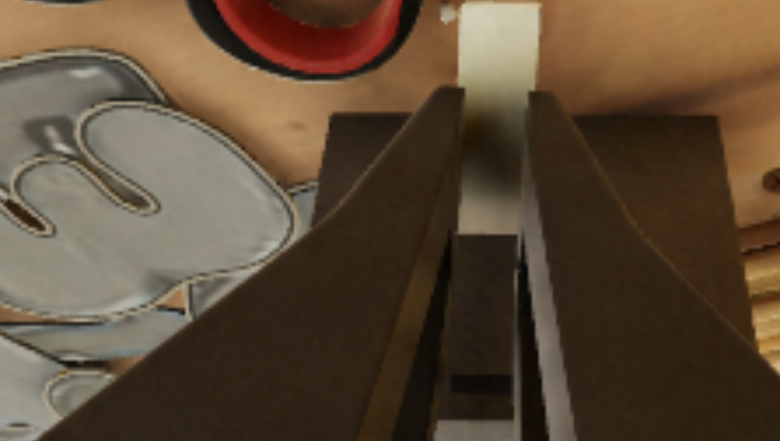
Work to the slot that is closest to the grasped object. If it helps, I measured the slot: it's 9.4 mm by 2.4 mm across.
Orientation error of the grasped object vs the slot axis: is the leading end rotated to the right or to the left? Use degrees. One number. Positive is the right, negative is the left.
-5

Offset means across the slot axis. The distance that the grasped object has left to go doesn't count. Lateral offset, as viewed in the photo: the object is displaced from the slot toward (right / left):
Right

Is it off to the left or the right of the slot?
right

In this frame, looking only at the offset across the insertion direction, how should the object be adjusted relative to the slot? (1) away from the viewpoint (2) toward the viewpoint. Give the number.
2

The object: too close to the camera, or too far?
Too far

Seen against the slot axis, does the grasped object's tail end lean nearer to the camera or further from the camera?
further

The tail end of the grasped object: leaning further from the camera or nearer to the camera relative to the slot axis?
further

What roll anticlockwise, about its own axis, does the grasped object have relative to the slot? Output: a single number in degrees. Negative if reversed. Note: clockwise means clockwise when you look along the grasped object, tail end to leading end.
1
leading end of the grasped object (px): (488,231)
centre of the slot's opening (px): (486,384)
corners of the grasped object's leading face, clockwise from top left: (452,225), (525,228), (525,237), (451,234)
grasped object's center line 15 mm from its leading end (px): (493,123)
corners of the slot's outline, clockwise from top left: (449,374), (525,375), (525,394), (447,393)
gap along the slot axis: 19.5 mm
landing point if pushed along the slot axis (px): (493,321)
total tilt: 15 degrees
